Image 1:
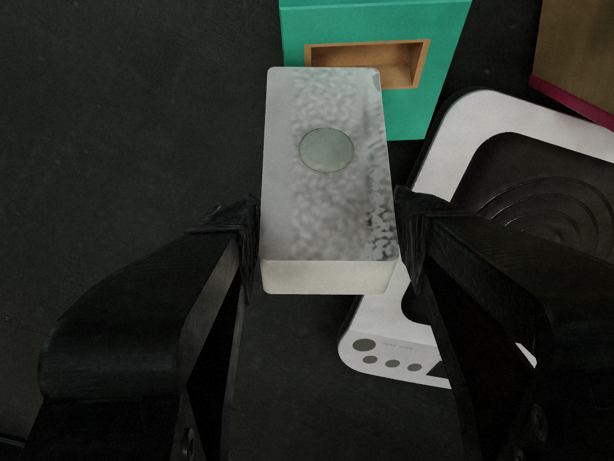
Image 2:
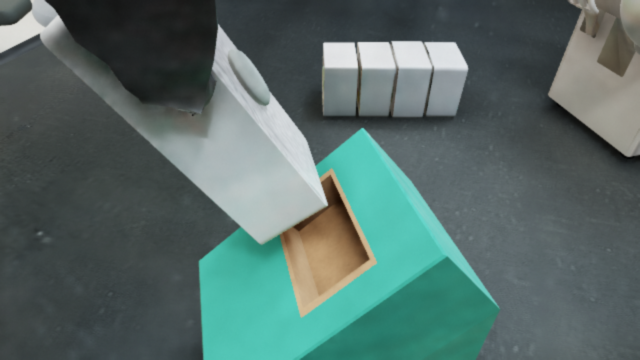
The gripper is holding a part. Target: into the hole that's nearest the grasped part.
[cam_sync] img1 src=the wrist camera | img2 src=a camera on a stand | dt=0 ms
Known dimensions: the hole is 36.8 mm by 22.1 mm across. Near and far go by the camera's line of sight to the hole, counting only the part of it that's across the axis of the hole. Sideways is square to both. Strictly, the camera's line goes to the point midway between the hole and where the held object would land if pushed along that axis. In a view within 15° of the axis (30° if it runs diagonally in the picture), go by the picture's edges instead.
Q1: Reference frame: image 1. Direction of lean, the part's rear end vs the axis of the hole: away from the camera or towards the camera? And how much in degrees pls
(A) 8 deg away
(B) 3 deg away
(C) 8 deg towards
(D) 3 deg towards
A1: C
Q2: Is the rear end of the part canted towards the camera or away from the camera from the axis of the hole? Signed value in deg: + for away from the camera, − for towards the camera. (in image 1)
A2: -8
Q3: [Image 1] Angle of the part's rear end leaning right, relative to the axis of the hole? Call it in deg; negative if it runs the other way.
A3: -1
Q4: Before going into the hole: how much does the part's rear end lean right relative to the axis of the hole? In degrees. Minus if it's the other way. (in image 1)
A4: -1
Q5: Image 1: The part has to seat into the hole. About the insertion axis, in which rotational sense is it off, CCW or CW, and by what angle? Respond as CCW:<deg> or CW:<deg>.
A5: CW:2
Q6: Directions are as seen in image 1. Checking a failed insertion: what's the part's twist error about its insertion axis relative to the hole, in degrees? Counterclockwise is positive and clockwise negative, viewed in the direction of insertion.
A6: -2°
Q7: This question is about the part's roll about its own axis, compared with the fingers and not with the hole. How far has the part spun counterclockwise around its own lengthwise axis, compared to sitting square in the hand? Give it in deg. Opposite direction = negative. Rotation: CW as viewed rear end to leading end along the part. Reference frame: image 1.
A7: -1
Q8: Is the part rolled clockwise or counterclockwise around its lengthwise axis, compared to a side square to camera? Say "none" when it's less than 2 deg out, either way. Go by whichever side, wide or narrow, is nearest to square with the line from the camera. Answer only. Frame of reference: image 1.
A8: clockwise
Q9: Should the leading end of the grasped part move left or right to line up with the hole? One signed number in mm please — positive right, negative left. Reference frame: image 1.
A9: 15
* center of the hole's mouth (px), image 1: [364, 67]
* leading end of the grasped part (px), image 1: [322, 91]
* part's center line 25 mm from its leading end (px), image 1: [323, 148]
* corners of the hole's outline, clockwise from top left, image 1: [310, 47], [423, 42], [412, 86], [311, 90]
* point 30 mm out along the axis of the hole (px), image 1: [371, 141]
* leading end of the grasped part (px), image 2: [287, 189]
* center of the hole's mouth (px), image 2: [318, 235]
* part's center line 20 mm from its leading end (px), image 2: [247, 144]
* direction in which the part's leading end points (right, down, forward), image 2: [0.50, 0.63, 0.59]
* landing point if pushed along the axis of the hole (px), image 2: [304, 203]
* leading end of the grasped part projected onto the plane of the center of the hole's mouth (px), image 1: [320, 70]
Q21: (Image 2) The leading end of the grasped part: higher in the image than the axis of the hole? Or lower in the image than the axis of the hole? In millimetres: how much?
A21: 5 mm higher
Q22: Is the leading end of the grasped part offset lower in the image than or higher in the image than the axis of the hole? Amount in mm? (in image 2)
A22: 5 mm higher
